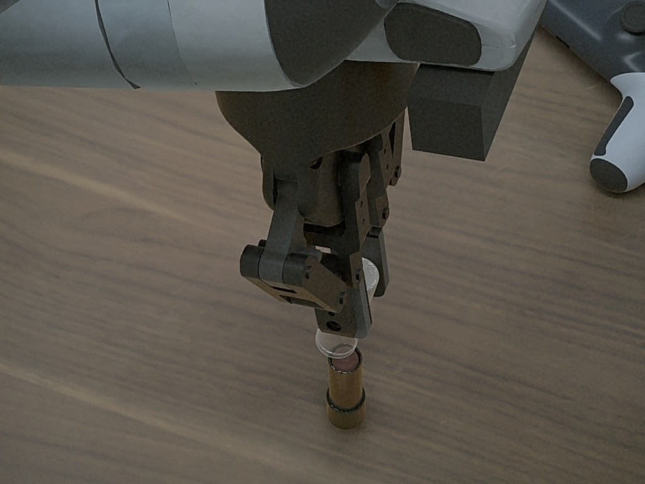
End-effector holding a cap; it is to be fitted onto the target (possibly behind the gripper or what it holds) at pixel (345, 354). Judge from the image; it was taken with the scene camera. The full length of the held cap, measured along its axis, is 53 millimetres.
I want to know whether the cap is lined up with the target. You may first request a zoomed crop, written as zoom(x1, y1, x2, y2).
zoom(270, 280, 370, 380)
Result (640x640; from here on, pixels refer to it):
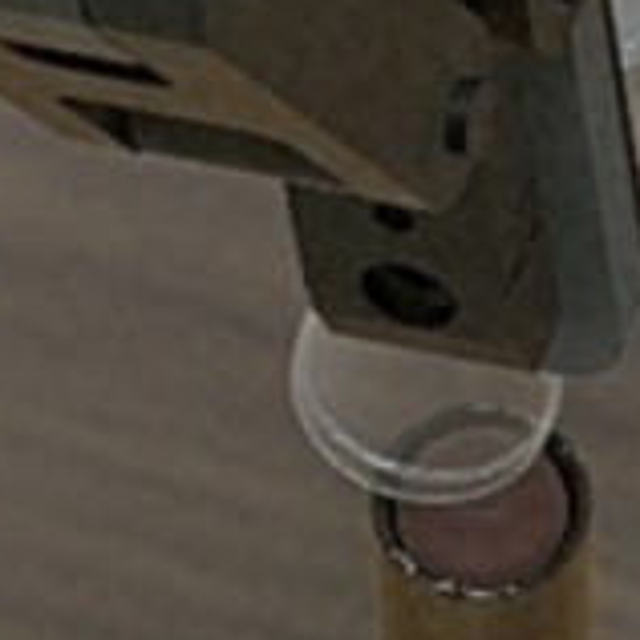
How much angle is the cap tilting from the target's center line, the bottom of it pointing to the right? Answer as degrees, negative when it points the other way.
-11
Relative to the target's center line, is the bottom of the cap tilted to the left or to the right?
left
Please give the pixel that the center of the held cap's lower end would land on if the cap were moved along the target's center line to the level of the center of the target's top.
(422, 405)
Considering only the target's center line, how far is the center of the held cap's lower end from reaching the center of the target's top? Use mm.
2.4 mm
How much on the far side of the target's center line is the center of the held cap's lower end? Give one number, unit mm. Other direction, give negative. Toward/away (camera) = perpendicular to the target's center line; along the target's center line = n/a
5.7
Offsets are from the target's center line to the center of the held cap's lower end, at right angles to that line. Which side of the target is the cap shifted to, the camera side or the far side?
The far side, 5.7 mm.
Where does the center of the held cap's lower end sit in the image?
(421, 390)
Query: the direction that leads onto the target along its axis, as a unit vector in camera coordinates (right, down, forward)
[0.02, 0.49, 0.87]
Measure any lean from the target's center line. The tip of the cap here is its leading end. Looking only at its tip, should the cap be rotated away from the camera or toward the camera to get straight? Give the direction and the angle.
Away from the camera, 6°
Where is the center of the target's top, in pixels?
(481, 479)
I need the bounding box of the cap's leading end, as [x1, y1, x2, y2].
[289, 279, 552, 503]
